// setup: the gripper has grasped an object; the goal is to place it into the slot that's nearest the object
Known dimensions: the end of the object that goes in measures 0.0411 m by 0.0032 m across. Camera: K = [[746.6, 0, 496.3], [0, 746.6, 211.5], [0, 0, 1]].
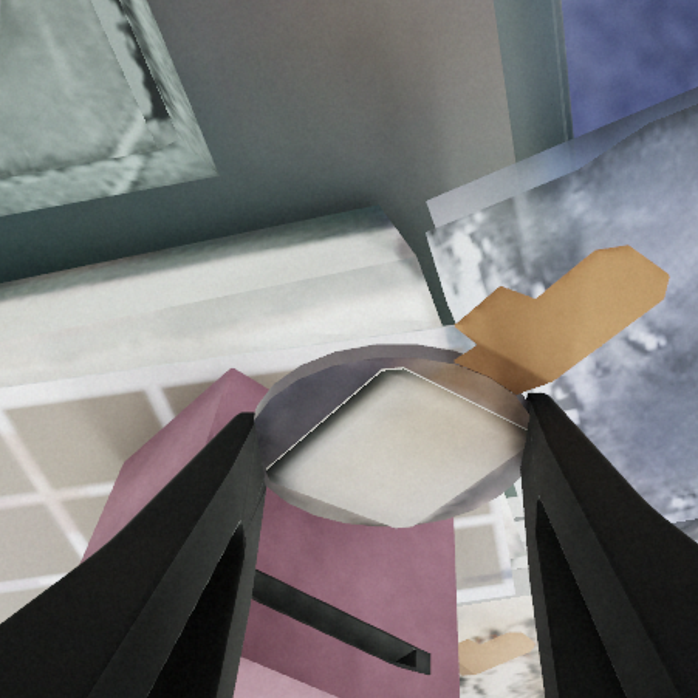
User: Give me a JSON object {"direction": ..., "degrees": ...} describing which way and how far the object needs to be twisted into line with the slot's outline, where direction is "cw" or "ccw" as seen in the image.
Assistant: {"direction": "cw", "degrees": 5}

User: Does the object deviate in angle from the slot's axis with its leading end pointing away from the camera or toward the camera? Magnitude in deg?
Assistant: away, 10°

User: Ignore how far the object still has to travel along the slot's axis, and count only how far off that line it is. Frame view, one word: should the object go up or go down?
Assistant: down

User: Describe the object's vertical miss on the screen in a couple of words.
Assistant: Too far up

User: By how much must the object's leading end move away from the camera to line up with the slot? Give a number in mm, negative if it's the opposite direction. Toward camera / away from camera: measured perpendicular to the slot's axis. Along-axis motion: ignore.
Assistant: +8

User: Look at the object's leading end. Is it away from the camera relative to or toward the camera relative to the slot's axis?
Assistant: toward

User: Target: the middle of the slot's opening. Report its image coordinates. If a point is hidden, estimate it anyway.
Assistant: (326, 618)

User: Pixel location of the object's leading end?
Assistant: (318, 509)

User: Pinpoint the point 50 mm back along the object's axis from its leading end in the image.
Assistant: (526, 342)

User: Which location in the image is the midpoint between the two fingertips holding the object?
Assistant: (395, 432)

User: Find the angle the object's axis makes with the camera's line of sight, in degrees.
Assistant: 39°

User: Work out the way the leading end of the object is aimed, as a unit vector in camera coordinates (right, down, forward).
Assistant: [-0.65, 0.61, 0.45]
